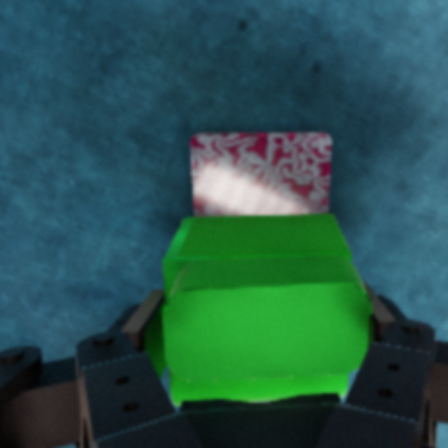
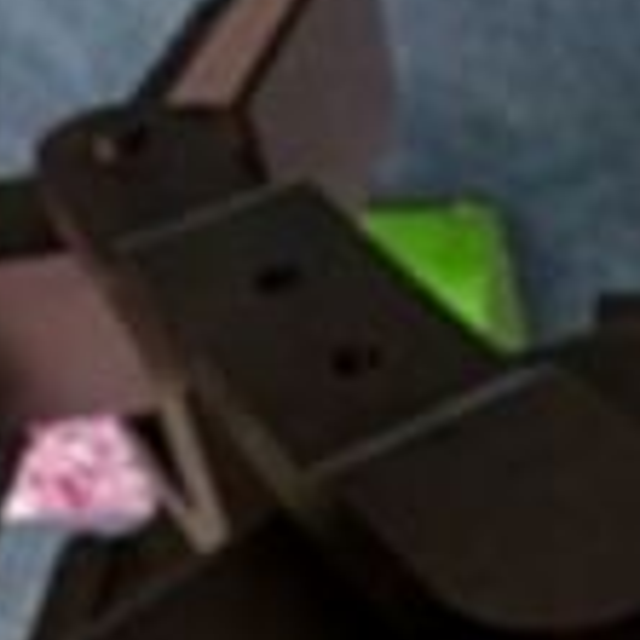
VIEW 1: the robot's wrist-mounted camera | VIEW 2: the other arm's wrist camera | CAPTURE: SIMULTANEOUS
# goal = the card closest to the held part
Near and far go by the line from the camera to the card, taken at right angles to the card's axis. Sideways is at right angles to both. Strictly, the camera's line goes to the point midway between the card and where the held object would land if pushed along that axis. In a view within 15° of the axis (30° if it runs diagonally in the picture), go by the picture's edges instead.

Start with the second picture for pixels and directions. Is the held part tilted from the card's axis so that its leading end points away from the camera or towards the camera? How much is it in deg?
5 degrees towards

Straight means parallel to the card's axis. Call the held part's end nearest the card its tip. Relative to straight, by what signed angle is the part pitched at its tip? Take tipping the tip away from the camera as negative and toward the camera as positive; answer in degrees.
+5°

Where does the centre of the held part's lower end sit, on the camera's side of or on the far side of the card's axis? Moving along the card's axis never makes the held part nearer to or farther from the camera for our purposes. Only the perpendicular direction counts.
Camera's side

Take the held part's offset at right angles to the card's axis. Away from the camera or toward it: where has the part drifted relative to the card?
Toward it

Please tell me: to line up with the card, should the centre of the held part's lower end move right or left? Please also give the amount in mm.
7 mm right

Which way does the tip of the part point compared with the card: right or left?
Left

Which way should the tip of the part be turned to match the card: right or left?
Right
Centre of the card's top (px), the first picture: (262, 230)
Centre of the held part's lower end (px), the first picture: (260, 285)
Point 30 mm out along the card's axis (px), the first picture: (263, 272)
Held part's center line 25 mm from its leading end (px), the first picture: (260, 322)
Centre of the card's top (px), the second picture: (413, 353)
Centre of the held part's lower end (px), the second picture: (393, 312)
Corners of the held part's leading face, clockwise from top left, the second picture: (237, 213), (495, 207), (542, 399), (303, 402)
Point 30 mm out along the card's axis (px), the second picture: (390, 430)
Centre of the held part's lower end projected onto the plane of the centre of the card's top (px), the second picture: (400, 287)
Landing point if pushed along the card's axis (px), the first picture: (260, 271)

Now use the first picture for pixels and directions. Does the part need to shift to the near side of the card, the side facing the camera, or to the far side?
near

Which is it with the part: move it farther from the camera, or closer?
Move it closer to the camera, 20 mm.
